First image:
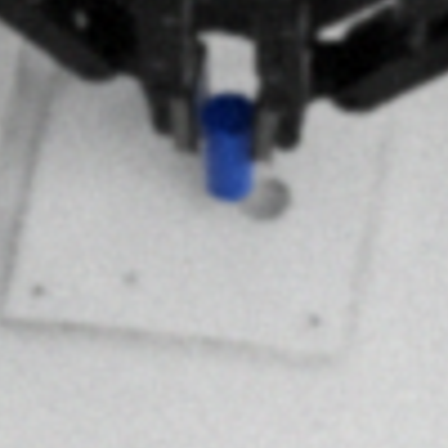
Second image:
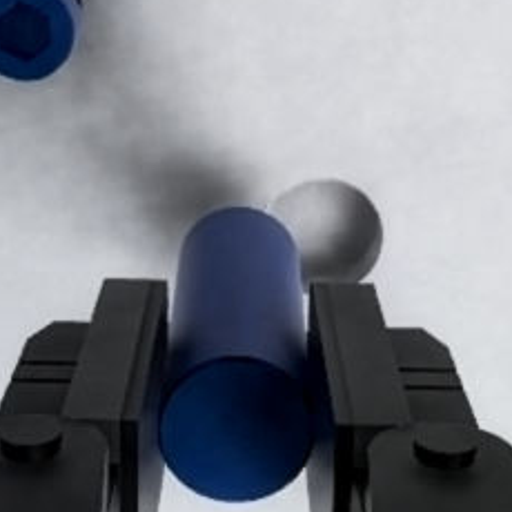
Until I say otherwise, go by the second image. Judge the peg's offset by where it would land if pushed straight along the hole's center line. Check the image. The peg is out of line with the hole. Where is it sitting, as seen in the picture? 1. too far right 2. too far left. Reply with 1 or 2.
2
